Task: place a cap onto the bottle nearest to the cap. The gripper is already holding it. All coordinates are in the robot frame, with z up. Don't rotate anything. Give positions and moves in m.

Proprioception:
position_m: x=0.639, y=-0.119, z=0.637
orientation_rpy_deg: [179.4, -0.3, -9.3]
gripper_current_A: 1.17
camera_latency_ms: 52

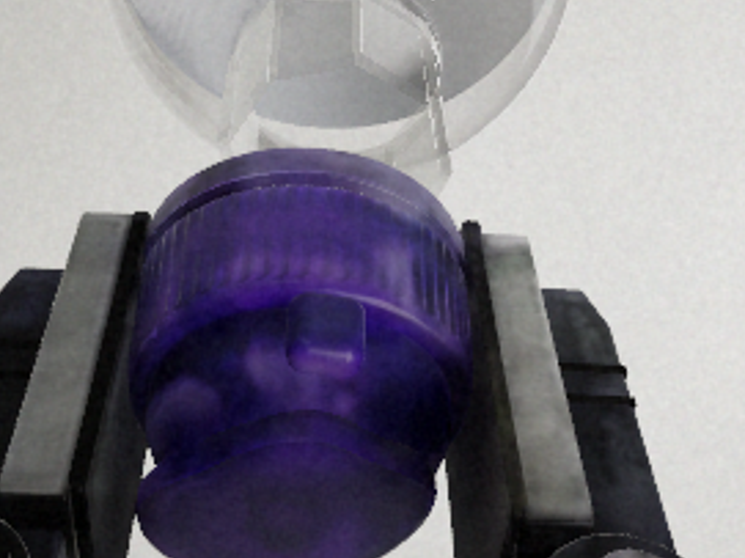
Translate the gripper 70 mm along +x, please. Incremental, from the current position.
x=0.070, y=0.000, z=0.000
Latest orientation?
[179.4, -0.3, -9.3]
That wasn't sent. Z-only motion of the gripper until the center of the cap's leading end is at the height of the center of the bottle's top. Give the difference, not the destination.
x=0.000, y=0.000, z=-0.019
